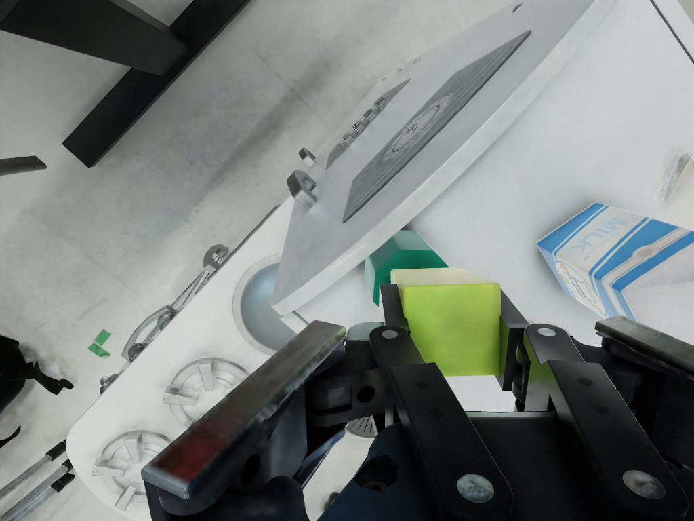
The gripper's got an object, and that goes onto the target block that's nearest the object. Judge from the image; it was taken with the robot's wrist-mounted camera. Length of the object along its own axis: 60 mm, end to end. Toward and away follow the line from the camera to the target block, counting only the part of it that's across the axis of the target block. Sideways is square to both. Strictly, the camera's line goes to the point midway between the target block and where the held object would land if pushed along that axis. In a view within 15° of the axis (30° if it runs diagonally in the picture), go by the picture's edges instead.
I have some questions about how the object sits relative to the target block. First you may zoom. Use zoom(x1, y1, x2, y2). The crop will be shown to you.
zoom(320, 160, 550, 390)
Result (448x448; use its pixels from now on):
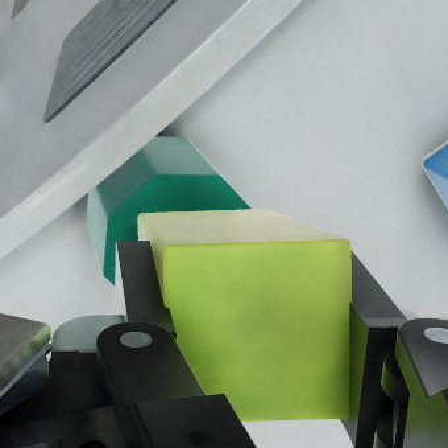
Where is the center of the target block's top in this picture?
(182, 249)
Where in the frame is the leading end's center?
(204, 274)
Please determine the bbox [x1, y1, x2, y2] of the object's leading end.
[137, 208, 272, 339]
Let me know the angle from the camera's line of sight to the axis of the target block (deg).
24
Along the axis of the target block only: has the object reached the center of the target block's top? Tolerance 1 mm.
no
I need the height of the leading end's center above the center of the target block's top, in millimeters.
16
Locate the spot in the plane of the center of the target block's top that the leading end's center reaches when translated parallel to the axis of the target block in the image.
(189, 249)
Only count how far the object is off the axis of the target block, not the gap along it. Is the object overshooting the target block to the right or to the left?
right
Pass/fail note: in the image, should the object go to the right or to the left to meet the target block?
To the left
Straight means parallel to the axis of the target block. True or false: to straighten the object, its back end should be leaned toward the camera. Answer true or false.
false
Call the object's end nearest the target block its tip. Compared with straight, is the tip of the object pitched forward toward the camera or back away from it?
The tip is pitched back away from the camera.
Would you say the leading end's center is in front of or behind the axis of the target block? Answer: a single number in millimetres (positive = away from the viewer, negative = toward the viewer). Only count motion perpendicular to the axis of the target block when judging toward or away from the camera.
1
